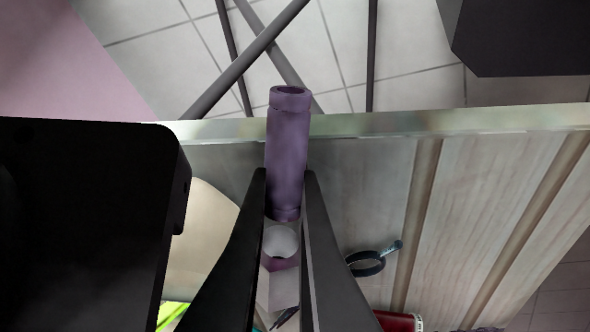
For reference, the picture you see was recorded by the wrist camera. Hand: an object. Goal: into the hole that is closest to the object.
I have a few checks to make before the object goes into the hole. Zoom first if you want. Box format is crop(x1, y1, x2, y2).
crop(120, 80, 370, 330)
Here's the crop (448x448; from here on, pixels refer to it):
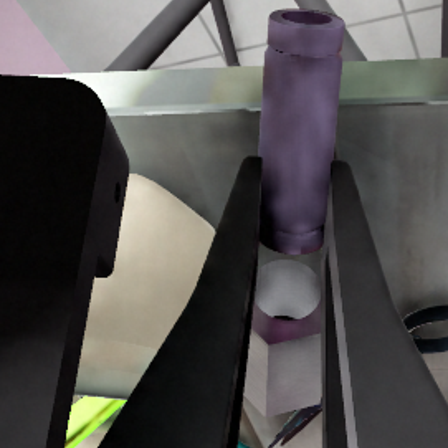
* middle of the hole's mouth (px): (286, 288)
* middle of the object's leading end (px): (291, 237)
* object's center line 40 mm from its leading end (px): (305, 40)
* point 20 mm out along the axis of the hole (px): (290, 237)
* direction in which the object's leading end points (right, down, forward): [-0.07, 0.90, 0.43]
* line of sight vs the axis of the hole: 29 degrees
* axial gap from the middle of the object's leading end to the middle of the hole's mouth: 17.4 mm
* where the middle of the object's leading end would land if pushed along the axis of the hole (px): (287, 281)
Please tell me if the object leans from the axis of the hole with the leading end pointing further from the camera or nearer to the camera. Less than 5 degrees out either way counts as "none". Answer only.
nearer
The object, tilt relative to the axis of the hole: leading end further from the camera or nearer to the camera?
nearer
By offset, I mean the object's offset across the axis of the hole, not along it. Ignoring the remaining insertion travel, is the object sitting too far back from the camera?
Yes.
